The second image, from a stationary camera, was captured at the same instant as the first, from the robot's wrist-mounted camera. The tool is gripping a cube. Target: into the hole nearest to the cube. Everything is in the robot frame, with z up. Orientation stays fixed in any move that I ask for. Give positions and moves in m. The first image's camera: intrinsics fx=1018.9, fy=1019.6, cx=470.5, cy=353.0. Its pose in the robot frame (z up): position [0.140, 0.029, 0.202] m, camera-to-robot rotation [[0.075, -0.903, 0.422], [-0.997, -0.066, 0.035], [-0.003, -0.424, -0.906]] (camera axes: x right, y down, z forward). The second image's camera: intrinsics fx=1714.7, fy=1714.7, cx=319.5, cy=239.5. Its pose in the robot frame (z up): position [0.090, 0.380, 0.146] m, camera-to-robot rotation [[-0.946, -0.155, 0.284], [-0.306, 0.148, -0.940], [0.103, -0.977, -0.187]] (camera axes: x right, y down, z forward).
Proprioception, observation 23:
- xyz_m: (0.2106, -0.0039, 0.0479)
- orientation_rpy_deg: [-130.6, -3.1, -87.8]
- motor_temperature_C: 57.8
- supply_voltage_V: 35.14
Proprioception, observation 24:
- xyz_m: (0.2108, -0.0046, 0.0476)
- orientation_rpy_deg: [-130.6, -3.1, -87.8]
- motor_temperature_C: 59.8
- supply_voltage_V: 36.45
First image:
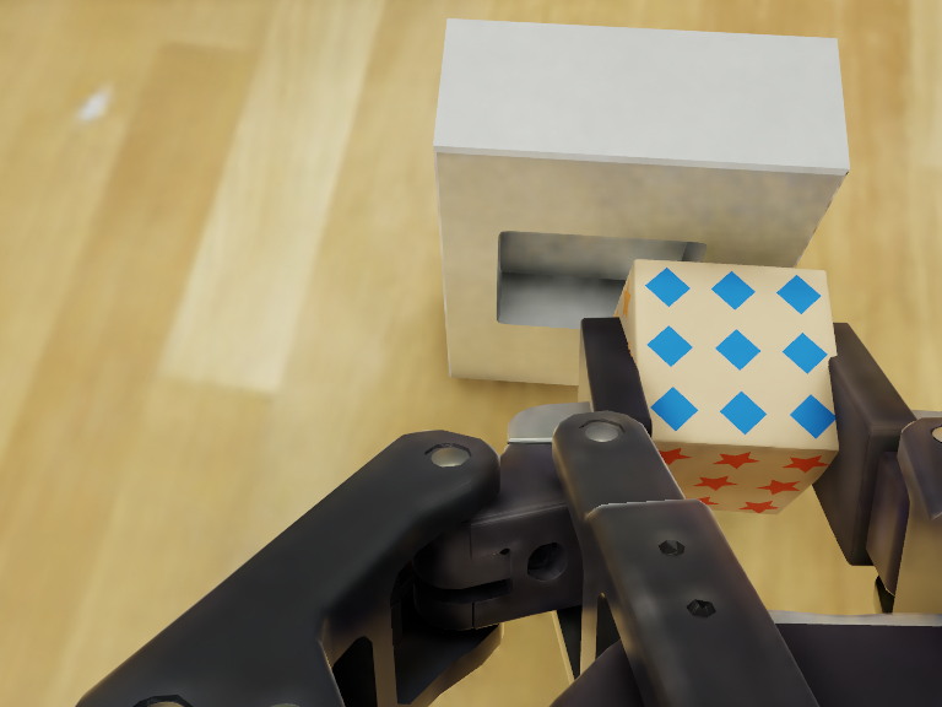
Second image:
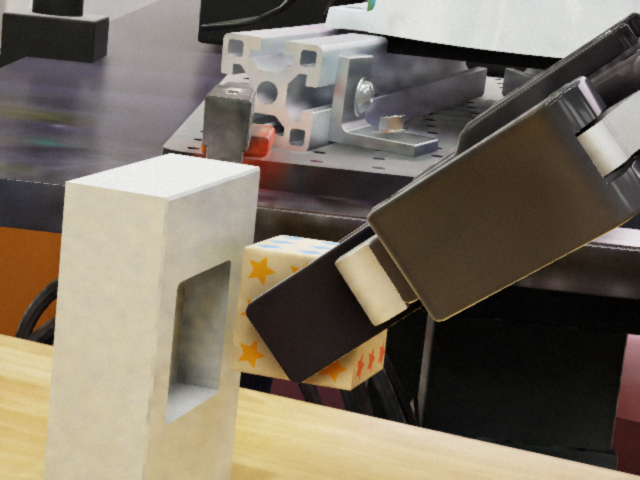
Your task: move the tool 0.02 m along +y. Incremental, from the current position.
(0.0000, 0.0200, 0.0000)
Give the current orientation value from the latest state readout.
[-130.6, -3.1, -87.8]
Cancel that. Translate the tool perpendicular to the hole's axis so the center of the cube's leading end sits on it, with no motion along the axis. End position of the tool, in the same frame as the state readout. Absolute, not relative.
(0.2108, 0.0136, 0.0403)
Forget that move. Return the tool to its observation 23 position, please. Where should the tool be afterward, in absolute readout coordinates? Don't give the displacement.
(0.2106, -0.0039, 0.0479)
